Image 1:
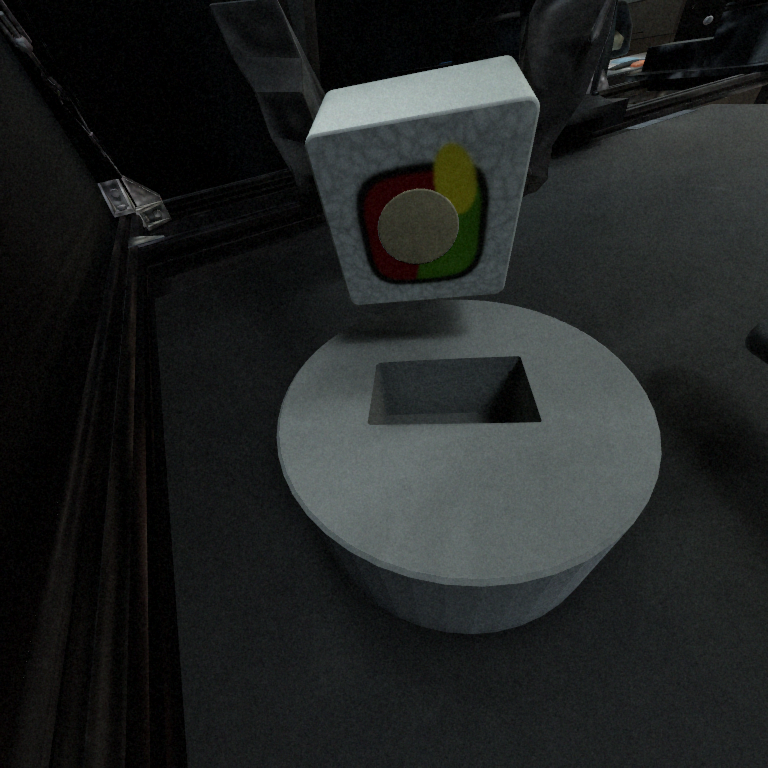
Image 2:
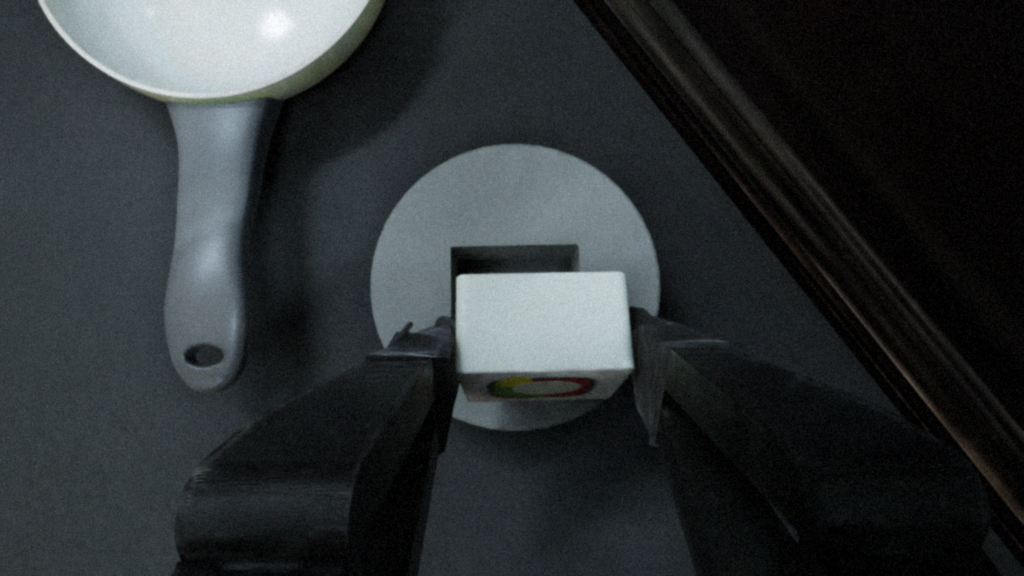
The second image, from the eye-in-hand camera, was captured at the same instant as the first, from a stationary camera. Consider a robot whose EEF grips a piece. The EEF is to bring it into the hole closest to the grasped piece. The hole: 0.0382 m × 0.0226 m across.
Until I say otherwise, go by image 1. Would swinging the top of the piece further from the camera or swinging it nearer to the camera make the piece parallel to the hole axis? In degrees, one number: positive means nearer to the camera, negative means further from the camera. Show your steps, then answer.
If it were straight, the piece would be seen about 64° from end-on
It's seen about 52° from end-on
Its top leans 64 - 52 = 12° nearer to the camera, so its bottom points further from the camera
=> -12
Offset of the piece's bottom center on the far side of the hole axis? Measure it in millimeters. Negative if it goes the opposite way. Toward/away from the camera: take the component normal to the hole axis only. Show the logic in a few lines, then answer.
Bottom at [424, 273], hole at [448, 388]
Gap along the axis ≈ 18.9 mm
Pushed straight in, it lands at [427, 333]
Its miss has a component of 55.2 px further from the camera
Scale that way ≈ 2.33 px/mm
Offset = 55.2 / 2.33 = 23.7 mm
=> +23.7
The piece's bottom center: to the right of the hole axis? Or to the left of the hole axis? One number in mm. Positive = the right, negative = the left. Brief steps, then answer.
Bottom at [424, 273], hole at [448, 388]
Gap along the axis ≈ 18.9 mm
Pushed straight in, it lands at [427, 333]
Its miss has a component of 19.6 px to the left
Scale that way ≈ 3.7 px/mm
Offset = 19.6 / 3.7 = 5.3 mm
=> -5.3
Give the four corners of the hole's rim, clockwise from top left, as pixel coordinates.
[376, 362], [520, 355], [542, 422], [367, 425]
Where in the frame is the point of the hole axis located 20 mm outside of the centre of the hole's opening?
[448, 319]
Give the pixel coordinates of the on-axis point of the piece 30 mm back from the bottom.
[415, 141]
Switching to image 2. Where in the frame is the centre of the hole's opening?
[515, 282]
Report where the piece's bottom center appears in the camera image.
[537, 361]
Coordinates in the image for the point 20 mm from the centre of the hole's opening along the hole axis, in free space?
[516, 272]
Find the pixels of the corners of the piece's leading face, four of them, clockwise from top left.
[467, 325], [604, 322], [610, 399], [468, 402]
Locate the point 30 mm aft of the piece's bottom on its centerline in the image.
[543, 329]
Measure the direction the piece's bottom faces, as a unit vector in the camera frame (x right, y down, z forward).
[-0.01, 0.34, 0.94]
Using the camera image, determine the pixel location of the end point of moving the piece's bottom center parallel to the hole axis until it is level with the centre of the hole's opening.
[534, 362]
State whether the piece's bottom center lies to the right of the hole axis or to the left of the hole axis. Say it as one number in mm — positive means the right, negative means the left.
+5.6
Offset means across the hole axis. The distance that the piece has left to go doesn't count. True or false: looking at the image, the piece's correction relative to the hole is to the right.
False
